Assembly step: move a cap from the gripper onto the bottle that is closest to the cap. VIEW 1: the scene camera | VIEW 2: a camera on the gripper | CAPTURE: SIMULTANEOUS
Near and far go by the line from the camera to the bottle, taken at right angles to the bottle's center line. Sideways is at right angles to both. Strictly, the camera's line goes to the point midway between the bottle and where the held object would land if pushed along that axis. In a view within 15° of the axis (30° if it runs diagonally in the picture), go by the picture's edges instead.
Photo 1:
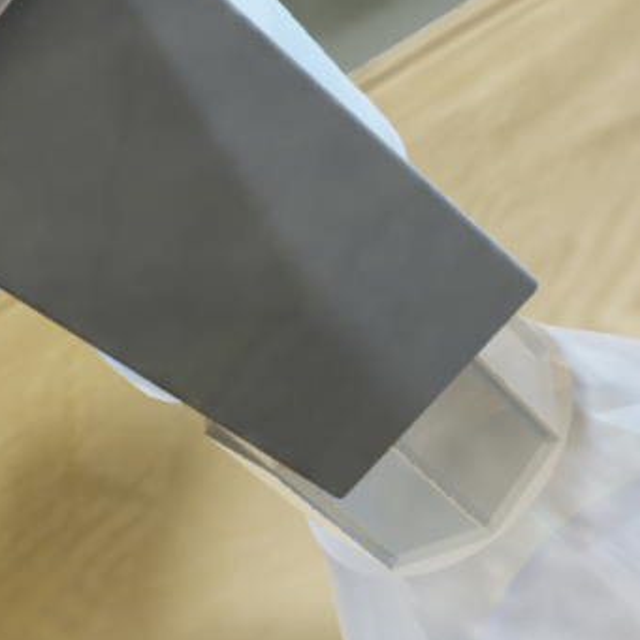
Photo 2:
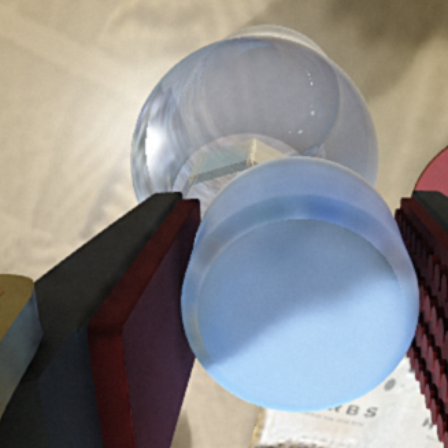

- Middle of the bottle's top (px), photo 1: (319, 336)
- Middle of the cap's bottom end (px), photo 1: (257, 254)
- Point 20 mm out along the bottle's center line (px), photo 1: (176, 204)
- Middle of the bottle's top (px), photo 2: (241, 239)
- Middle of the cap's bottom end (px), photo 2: (297, 254)
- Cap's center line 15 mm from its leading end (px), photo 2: (299, 293)
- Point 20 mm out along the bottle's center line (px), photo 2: (233, 287)
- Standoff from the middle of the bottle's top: 4 mm
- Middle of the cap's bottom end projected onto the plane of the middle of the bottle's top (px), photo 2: (297, 245)
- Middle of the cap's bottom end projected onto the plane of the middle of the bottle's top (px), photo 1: (285, 280)

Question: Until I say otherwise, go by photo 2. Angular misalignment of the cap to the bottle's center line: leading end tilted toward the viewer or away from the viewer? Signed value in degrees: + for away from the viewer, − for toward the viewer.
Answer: -1

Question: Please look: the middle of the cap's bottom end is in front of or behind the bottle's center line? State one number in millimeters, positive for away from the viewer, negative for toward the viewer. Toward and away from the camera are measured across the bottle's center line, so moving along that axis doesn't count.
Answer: +1

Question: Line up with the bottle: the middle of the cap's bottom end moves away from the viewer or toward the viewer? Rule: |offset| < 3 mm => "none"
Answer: none

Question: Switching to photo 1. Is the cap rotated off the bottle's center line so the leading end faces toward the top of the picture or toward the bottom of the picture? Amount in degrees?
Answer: 1° down

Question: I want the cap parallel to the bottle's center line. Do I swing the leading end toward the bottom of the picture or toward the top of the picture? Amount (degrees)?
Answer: 1° up
